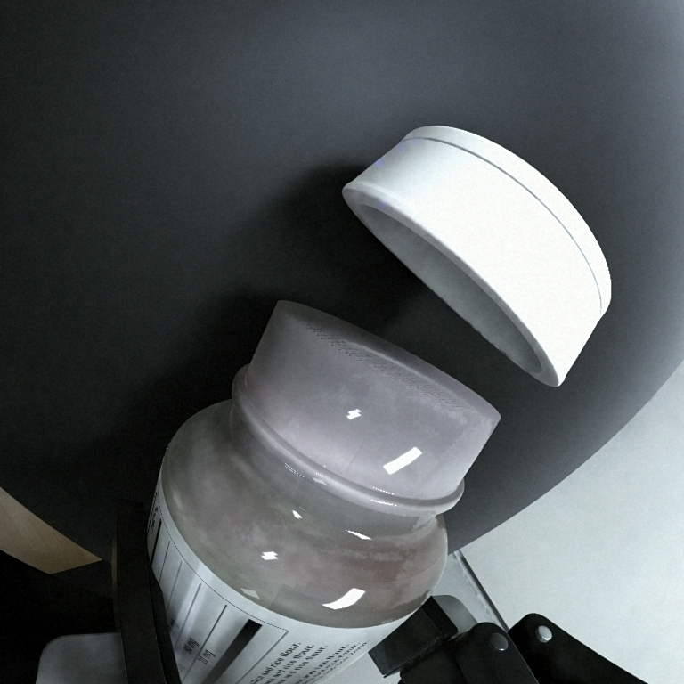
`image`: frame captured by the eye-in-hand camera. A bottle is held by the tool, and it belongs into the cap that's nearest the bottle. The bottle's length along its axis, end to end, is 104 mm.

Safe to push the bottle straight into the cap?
Not yet. Tilt the bottle's rear end 15° left, pivoting on its leading end. Shift the bottle 2 mm to the far side. Then push it straight in.

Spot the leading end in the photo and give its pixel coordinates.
(392, 354)

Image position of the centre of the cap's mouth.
(449, 289)

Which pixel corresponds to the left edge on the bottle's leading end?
(288, 300)

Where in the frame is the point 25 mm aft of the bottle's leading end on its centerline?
(318, 488)

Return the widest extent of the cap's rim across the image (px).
249

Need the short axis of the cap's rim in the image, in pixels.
35

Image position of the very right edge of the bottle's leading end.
(497, 410)

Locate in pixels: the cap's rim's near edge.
(464, 270)

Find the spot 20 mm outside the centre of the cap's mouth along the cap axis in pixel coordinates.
(358, 387)

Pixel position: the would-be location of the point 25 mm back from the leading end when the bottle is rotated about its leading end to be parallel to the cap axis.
(286, 463)

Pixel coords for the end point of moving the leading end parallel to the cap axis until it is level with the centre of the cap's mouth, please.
(451, 289)
